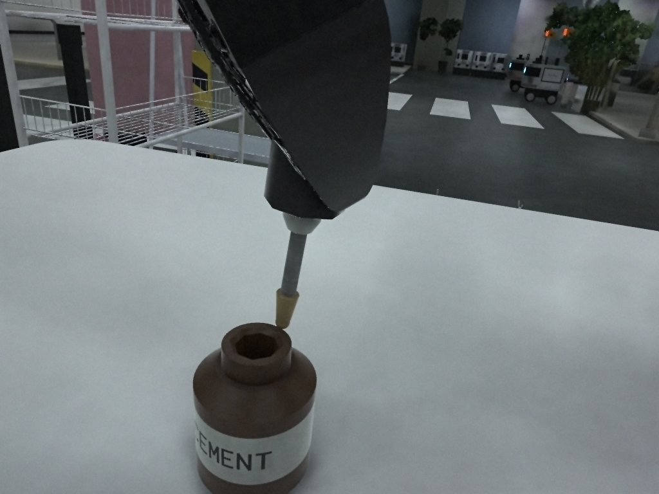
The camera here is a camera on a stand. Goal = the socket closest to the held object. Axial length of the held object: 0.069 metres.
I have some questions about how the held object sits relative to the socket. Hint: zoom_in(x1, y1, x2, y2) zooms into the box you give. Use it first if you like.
zoom_in(200, 220, 350, 370)
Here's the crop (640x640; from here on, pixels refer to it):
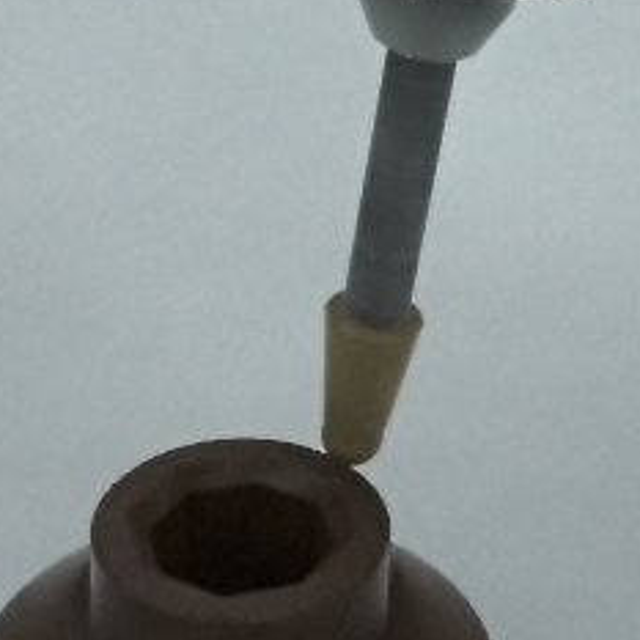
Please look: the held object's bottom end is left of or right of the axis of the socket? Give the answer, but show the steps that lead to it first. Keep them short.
Lower end at (347, 459), socket at (242, 521)
Gap along the axis ≈ 1.5 mm
Pushed straight in, it lands at (347, 475)
Its miss has a component of 102.3 px right
Scale that way ≈ 13.32 px/mm
Offset = 102.3 / 13.32 = 7.7 mm
Final answer: right
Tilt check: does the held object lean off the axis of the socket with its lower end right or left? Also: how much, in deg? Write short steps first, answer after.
Lower end at (347, 459)
30 mm back along its center line: (411, 110)
If it were straight, that would be at (366, 108)
The difference has a component of 46.0 px right
At about 14.21 px/mm, that's 46.0 / 14.21 = 3.2 mm
Its rear end leans asin(3.2 / 30) = 6° that way, so its lower end points left
Final answer: 6 degrees left
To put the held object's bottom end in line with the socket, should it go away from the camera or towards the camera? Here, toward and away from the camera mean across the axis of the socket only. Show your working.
Lower end at (347, 459), socket at (242, 521)
Gap along the axis ≈ 1.5 mm
Pushed straight in, it lands at (347, 475)
Its miss has a component of 47.5 px away from the camera
Scale that way ≈ 8.04 px/mm
Offset = 47.5 / 8.04 = 5.9 mm
Final answer: towards
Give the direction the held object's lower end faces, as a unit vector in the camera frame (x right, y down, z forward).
[-0.19, 0.89, 0.40]
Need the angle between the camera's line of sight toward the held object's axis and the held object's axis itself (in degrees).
55
